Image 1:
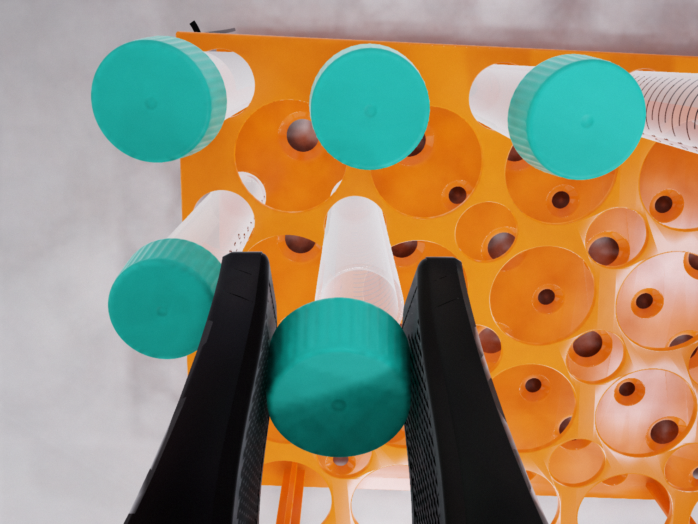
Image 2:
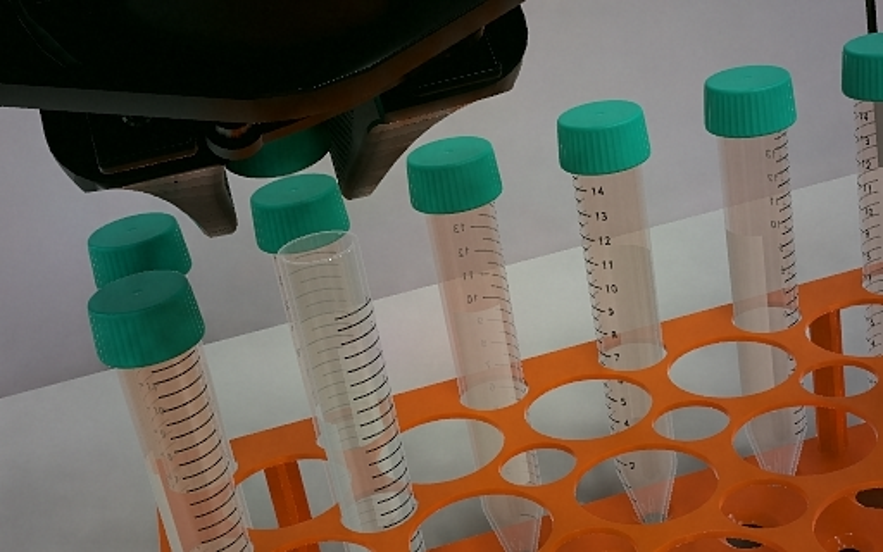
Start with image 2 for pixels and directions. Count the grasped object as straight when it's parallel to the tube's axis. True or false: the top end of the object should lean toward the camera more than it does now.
False
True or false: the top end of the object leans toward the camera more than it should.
True
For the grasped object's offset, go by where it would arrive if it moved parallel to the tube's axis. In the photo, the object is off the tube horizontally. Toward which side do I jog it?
The right side
